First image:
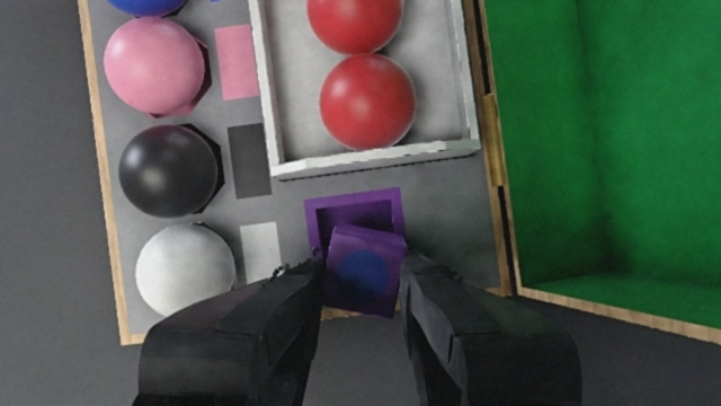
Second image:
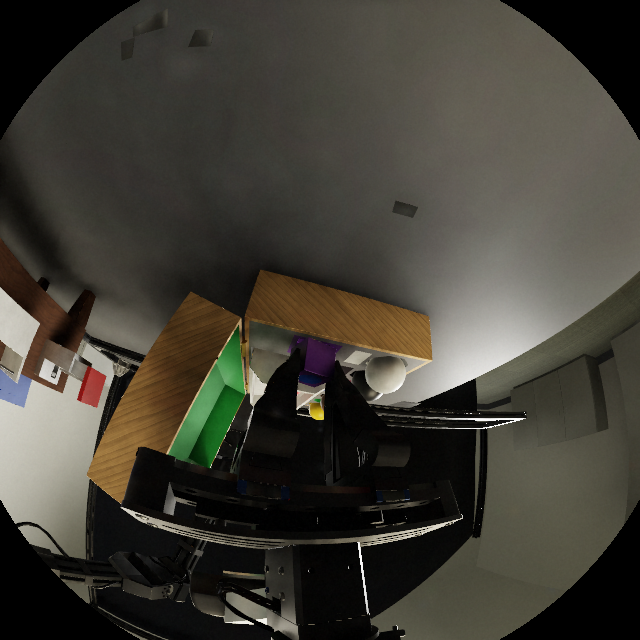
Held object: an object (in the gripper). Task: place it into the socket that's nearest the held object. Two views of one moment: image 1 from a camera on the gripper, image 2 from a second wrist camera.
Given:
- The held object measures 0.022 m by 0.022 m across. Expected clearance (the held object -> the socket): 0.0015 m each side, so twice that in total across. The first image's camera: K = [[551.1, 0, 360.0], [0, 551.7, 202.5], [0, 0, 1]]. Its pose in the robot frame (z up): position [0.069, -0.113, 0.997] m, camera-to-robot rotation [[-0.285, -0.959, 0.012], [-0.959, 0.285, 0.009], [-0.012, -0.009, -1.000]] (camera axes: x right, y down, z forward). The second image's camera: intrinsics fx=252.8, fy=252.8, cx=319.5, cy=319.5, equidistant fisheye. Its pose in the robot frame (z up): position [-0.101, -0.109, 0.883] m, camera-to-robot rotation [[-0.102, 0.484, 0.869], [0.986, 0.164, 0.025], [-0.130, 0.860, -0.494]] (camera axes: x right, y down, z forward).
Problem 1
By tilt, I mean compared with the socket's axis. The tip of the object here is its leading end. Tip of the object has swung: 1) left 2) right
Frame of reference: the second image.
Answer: 1

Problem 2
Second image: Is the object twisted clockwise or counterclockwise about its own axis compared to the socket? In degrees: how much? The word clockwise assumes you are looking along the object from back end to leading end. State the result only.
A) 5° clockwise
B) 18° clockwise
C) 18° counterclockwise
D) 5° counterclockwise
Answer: B

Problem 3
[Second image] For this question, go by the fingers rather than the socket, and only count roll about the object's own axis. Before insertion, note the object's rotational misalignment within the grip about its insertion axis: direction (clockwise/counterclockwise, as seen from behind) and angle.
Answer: Clockwise, 11°

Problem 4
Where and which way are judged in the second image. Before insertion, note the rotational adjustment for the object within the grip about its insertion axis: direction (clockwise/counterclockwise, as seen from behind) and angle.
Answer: Counterclockwise, 11°

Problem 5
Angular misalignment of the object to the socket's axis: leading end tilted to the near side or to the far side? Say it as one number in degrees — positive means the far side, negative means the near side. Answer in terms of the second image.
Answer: 5

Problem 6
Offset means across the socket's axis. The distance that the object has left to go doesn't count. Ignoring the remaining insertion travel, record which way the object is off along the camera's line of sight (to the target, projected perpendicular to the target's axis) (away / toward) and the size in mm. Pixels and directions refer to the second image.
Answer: Toward, 7 mm

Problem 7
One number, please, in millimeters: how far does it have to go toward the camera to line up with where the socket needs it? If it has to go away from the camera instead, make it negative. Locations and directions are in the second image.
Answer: -7 mm

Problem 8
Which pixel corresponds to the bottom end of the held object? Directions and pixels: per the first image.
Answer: [363, 261]

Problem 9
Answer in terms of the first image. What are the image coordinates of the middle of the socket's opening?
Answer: [357, 241]

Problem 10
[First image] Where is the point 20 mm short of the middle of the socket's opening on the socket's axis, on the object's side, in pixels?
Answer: [356, 245]

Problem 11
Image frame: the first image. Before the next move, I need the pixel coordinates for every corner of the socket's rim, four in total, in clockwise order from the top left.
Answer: [315, 208], [391, 199], [400, 275], [323, 283]

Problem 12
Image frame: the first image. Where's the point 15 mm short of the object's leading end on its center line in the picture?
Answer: [363, 270]

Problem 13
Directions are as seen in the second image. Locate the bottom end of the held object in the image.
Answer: [313, 348]

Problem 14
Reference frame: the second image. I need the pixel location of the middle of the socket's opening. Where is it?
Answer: [313, 349]

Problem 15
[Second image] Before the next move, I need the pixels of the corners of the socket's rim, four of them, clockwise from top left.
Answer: [298, 338], [336, 347], [325, 359], [292, 351]

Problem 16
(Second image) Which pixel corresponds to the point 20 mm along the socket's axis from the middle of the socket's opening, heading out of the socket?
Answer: [308, 377]

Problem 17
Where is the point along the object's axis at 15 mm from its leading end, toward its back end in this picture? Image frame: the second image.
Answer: [310, 369]

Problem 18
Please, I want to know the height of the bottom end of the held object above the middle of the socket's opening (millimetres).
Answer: 2

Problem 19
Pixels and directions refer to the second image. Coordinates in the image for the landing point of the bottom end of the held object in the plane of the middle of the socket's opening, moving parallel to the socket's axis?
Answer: [313, 345]

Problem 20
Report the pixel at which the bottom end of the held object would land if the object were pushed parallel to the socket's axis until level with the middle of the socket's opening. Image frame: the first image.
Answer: [363, 260]

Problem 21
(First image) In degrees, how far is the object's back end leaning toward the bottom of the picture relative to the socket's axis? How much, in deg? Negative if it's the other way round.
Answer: 5

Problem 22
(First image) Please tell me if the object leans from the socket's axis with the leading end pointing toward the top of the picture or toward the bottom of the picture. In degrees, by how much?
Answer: 5° up
